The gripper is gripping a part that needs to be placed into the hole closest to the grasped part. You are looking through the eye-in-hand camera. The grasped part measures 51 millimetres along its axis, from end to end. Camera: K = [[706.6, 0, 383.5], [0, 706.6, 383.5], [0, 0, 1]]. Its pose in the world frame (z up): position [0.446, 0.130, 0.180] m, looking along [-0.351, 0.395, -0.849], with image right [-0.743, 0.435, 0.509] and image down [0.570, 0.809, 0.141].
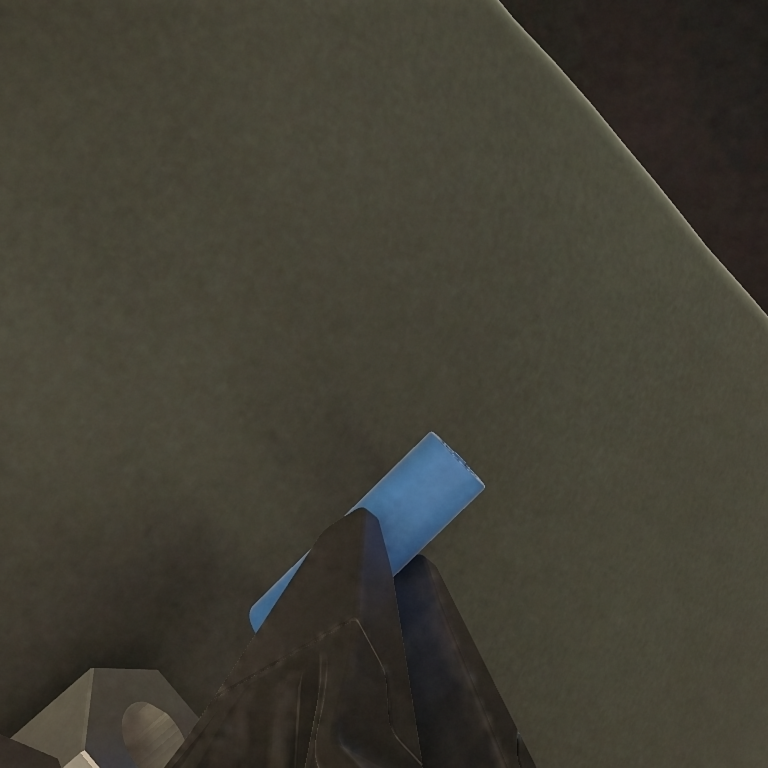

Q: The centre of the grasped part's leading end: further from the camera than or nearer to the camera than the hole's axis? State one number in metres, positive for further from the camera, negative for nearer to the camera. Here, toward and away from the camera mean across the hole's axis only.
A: +0.0096
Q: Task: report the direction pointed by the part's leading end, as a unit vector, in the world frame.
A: [0.91, 0.29, -0.31]
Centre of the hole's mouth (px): [157, 742]
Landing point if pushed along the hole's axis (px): [178, 720]
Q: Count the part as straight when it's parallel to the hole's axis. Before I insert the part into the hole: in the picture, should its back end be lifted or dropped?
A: Dropped
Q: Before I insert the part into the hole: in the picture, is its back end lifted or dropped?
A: Lifted
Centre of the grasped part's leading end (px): [273, 639]
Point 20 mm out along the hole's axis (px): [238, 673]
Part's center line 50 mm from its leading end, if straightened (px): [468, 472]
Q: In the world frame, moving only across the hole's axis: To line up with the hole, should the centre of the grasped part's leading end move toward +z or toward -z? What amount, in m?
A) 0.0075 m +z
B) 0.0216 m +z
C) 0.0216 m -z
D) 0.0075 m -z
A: A
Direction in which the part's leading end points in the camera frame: [-0.71, 0.70, 0.06]
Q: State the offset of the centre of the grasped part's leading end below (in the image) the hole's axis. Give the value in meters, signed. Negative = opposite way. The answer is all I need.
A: -0.0005
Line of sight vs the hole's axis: 57°
